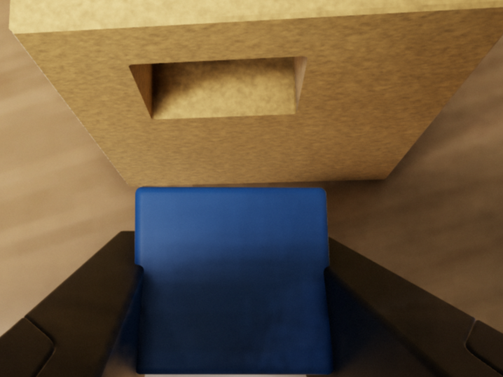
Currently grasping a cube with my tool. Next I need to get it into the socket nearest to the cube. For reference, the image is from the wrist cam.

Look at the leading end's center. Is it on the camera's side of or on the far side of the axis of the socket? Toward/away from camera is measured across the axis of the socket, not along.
camera's side

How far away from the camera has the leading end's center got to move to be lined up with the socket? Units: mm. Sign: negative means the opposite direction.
6.1

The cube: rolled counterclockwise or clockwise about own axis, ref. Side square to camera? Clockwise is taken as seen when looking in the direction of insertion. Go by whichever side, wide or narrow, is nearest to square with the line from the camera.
clockwise

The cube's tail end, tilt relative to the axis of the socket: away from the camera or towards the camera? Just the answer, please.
away

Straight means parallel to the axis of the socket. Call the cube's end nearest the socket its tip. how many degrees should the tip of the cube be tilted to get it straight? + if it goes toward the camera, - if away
-2°

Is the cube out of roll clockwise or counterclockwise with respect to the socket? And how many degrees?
8° clockwise

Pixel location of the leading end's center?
[221, 201]

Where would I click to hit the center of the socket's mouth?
[220, 91]

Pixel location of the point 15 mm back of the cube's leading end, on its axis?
[223, 303]

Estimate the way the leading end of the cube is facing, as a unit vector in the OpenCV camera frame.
[0.00, -0.98, 0.20]

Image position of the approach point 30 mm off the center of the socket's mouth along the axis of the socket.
[224, 274]

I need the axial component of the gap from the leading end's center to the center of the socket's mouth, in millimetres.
19.7

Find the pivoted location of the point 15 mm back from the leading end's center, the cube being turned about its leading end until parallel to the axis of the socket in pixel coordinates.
[224, 302]

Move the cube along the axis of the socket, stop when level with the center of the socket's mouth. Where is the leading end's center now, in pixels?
[219, 78]
